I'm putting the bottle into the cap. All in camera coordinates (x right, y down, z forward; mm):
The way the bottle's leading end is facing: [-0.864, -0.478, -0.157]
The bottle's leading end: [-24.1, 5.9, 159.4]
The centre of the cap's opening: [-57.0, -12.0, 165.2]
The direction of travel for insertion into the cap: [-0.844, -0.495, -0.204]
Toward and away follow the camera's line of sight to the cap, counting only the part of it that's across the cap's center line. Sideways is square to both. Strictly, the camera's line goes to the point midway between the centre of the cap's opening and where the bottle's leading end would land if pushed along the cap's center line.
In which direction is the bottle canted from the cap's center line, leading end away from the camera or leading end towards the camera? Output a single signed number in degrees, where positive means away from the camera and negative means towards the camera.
3
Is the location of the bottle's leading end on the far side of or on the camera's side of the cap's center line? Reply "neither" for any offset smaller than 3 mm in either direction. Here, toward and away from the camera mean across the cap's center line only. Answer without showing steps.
camera's side
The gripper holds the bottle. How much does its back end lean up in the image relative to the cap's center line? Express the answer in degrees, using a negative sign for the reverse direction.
1
